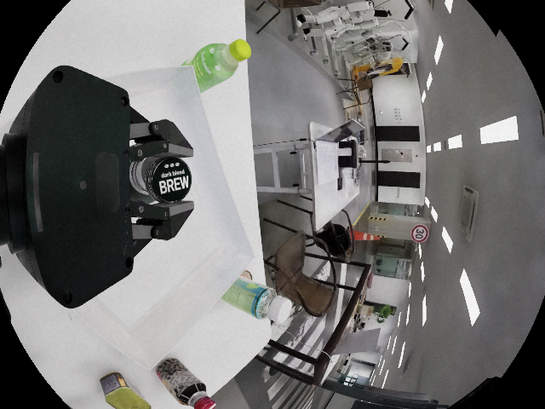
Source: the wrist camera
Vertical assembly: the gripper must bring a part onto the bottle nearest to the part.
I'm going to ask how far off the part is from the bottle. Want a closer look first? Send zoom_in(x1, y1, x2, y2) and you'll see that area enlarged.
zoom_in(100, 140, 210, 250)
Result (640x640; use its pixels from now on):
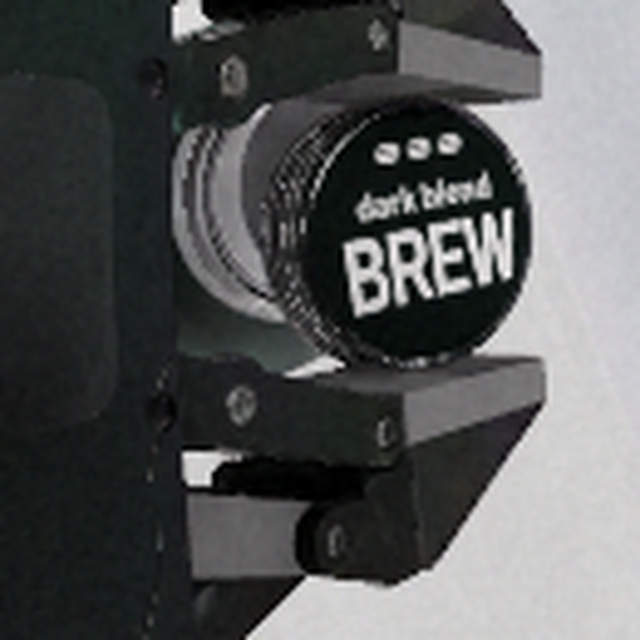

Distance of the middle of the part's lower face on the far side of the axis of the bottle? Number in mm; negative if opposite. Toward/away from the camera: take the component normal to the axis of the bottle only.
1

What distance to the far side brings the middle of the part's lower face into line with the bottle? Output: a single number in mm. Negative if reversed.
-1
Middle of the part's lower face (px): x=375, y=234
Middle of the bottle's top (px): x=339, y=184
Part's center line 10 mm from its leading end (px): x=401, y=233
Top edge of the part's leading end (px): x=365, y=105
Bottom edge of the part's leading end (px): x=389, y=362
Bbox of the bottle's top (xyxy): [241, 75, 432, 293]
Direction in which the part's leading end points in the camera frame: [-0.81, -0.08, 0.58]
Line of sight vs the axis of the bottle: 22.2 degrees
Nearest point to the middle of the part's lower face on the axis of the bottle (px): x=363, y=180
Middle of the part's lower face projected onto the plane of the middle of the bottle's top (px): x=351, y=236
